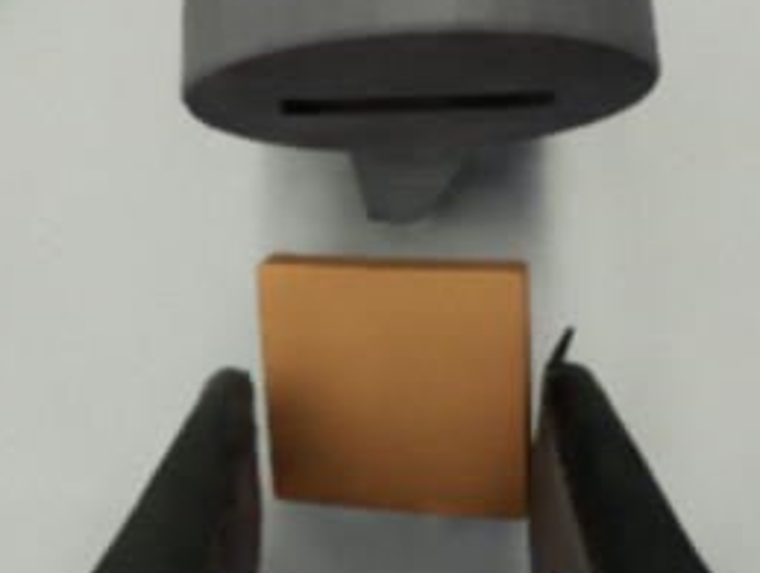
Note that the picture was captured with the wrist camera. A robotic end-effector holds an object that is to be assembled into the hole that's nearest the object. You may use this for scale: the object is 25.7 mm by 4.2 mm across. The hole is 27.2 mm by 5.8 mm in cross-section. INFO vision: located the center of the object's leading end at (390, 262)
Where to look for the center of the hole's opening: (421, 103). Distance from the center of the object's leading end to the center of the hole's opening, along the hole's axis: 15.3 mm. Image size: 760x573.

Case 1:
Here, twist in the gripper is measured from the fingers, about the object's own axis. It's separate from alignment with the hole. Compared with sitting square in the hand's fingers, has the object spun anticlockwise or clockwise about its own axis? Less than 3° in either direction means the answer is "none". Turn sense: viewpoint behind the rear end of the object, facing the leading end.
Anticlockwise

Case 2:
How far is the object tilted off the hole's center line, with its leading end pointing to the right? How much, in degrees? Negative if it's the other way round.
0

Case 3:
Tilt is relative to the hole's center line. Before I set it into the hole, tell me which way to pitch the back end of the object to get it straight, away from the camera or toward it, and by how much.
Toward the camera by 22°

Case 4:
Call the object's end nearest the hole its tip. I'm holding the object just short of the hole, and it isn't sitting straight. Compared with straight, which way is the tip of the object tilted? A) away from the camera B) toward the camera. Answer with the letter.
B

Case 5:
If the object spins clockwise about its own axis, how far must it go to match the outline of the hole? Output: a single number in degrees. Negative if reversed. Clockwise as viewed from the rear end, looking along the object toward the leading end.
17

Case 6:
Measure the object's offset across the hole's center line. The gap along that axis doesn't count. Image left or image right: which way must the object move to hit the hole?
Image right

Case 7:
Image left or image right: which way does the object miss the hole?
Image left
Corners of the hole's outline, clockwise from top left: (278, 100), (565, 90), (555, 105), (282, 115)
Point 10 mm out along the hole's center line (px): (426, 205)
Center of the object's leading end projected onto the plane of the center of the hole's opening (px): (383, 105)
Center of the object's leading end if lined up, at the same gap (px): (429, 260)
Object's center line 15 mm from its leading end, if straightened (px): (396, 421)
